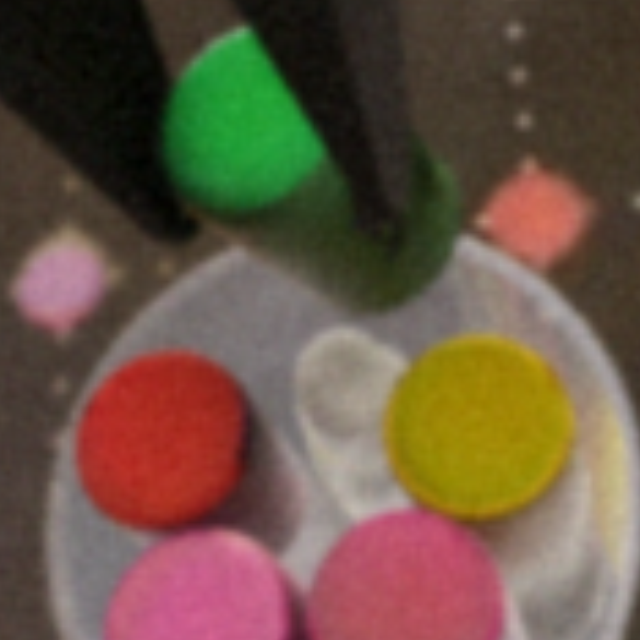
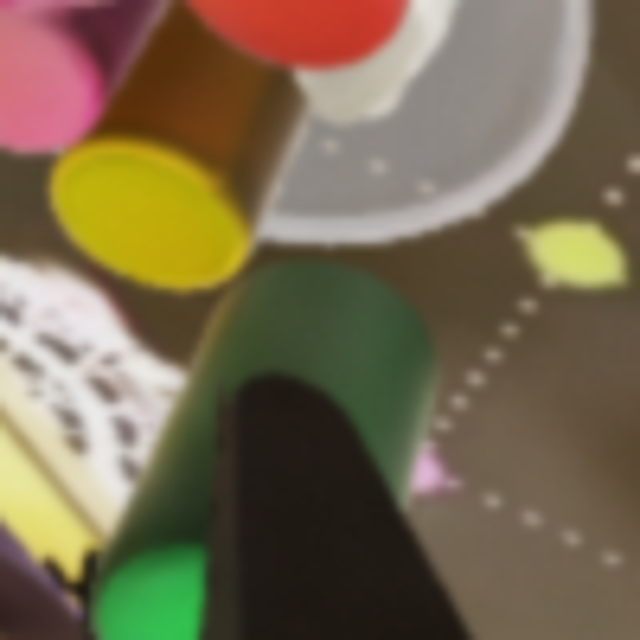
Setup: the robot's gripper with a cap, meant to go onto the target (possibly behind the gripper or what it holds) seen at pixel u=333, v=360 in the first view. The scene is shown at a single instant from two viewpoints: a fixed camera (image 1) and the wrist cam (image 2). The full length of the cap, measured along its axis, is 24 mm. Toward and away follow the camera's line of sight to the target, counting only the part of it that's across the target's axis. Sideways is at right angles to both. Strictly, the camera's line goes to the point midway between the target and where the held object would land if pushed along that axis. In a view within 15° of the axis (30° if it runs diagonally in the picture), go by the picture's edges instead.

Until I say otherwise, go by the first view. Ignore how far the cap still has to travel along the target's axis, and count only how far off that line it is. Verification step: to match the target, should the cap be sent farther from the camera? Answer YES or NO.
NO
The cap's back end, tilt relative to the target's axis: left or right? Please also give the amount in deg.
12 deg left
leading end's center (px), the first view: (371, 224)
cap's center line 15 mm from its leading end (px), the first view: (298, 160)
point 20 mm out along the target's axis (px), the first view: (283, 281)
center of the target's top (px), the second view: (334, 108)
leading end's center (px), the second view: (324, 355)
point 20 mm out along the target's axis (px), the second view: (246, 323)
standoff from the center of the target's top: 15.2 mm
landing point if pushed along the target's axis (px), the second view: (380, 195)
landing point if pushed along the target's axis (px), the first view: (400, 288)
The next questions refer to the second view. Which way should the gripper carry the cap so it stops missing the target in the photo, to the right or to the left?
It should carry it to the left.
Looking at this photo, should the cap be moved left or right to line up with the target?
It should be moved left.
